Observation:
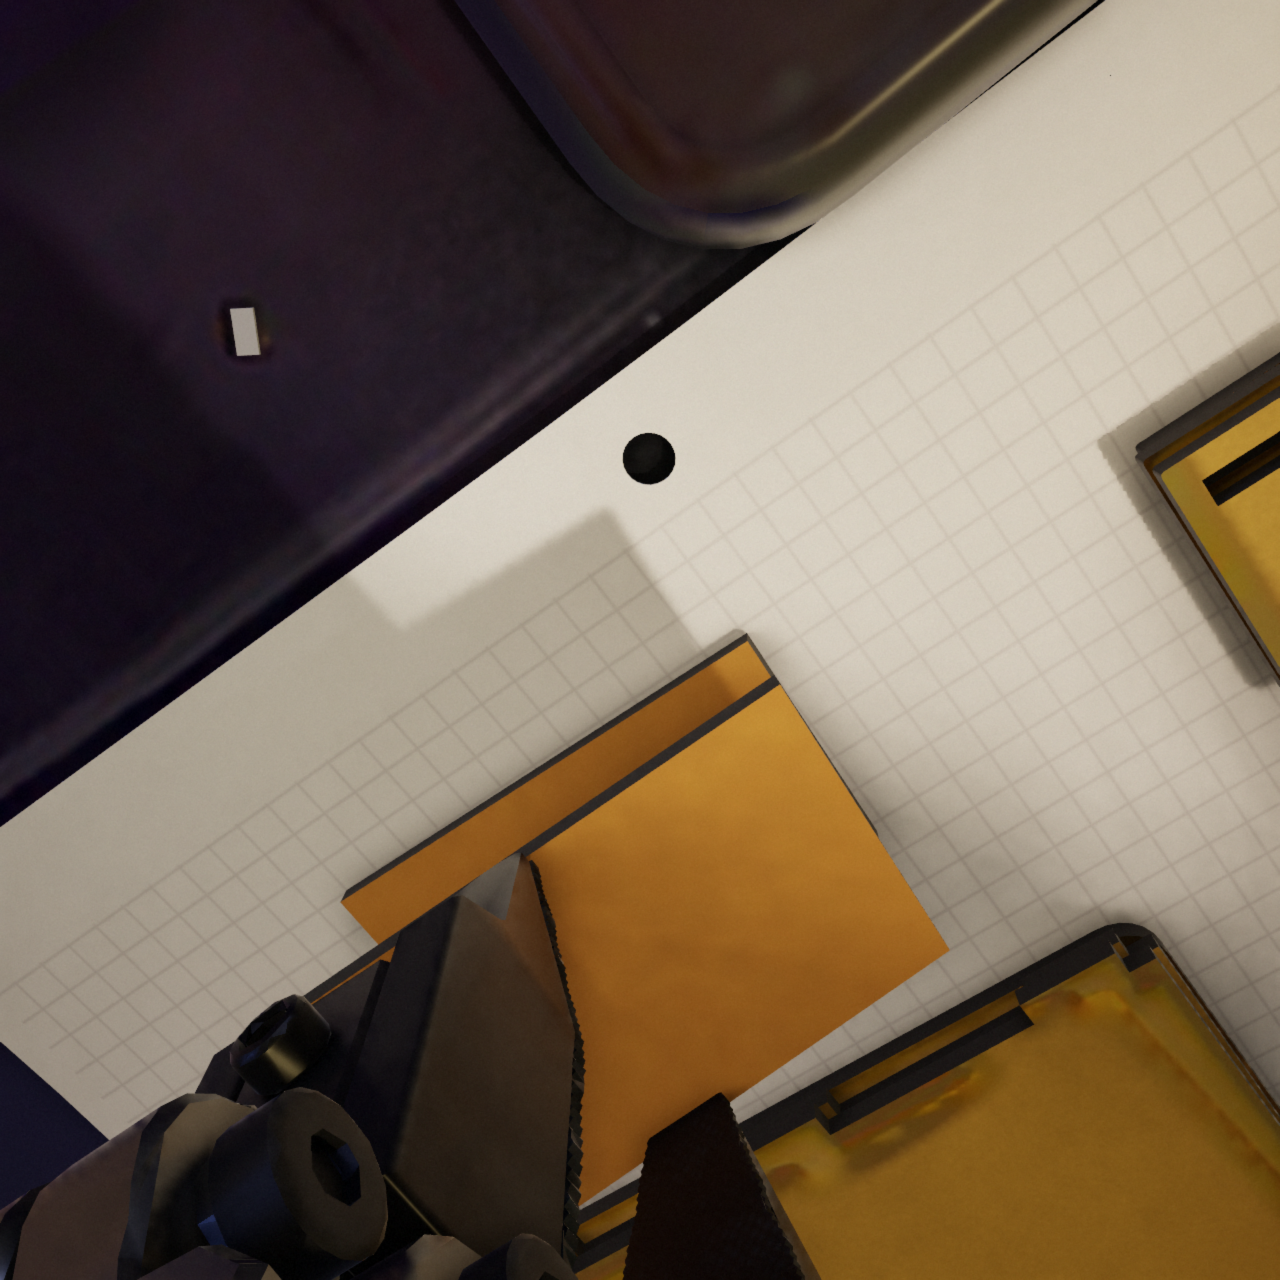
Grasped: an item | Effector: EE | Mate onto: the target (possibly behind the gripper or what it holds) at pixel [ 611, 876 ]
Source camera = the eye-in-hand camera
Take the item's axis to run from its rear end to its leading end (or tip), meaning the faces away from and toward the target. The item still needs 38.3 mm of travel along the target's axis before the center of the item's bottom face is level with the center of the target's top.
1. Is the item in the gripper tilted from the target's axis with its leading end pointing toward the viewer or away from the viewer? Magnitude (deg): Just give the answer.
6° away
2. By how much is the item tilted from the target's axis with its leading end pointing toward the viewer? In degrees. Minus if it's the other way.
-6
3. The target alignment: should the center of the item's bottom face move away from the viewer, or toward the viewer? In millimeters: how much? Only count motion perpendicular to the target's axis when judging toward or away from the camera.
8.8 mm away
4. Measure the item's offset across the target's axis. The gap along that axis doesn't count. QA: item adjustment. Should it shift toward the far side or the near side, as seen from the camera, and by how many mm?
Far side, 8.8 mm
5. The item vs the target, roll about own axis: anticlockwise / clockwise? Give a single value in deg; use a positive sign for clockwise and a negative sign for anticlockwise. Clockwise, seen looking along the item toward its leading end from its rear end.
1
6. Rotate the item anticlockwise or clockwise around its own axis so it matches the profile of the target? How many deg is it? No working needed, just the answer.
1° anticlockwise
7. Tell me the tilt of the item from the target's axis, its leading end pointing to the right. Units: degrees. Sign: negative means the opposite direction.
-6
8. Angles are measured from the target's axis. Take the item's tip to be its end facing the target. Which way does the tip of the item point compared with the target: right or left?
Left
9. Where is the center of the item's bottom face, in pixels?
(593, 997)
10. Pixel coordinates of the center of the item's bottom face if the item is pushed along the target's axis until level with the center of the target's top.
(622, 813)
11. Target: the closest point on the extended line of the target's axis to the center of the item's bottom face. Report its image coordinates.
(579, 1074)
